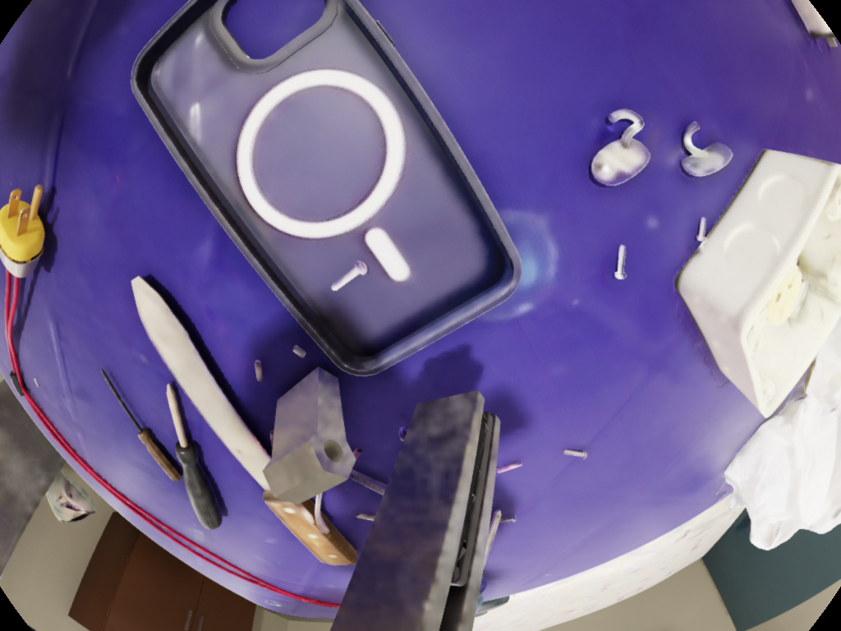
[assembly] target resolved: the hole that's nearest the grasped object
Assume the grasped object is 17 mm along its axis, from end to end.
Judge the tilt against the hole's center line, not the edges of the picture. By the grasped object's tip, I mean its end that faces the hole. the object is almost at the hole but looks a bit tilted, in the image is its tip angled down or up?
its tip is angled up.
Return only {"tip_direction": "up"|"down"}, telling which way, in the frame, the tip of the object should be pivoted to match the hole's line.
{"tip_direction": "down"}
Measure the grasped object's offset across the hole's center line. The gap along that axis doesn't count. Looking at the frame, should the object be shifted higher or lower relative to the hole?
Higher
